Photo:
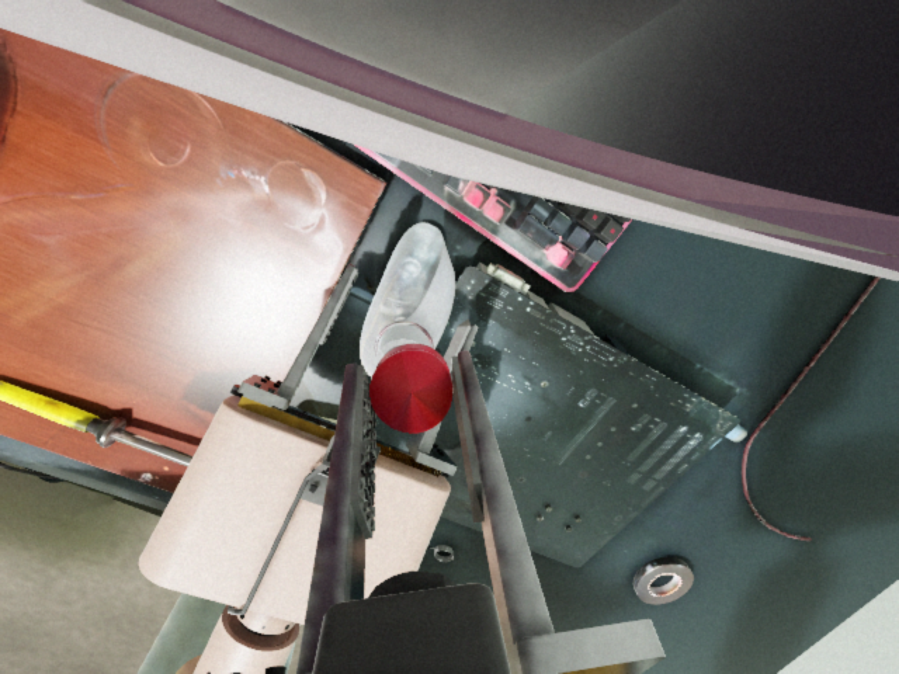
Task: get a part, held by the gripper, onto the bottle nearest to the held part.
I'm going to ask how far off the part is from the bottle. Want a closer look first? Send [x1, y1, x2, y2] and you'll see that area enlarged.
[330, 300, 480, 450]
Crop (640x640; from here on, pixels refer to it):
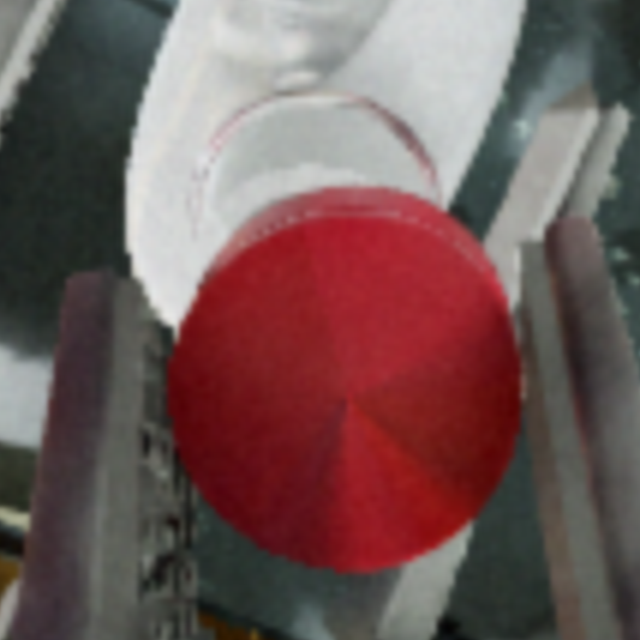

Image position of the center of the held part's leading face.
[353, 350]

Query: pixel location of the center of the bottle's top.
[311, 275]

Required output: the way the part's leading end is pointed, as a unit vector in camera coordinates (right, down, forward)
[-0.06, -0.11, 0.99]

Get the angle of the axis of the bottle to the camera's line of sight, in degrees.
26 degrees

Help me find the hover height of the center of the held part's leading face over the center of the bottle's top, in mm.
24.9 mm

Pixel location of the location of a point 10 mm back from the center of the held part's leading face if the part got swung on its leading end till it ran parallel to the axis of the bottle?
[352, 406]

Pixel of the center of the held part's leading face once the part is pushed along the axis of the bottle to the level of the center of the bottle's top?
[355, 234]

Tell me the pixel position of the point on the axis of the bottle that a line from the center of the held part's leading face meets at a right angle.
[303, 395]

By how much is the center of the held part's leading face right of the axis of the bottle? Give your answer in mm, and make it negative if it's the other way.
+4.4

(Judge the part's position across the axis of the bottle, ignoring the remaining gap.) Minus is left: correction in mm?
-4.4 mm

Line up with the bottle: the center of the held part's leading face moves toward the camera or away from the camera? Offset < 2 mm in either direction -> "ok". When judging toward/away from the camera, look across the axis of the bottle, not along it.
Away

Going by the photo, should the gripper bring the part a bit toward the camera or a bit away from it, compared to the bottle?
A bit away from the camera, 4.9 mm.

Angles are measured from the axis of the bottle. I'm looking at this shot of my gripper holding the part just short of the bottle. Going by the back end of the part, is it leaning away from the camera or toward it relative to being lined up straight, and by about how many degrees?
Toward the camera, 16°

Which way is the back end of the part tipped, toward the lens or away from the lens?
Toward the lens
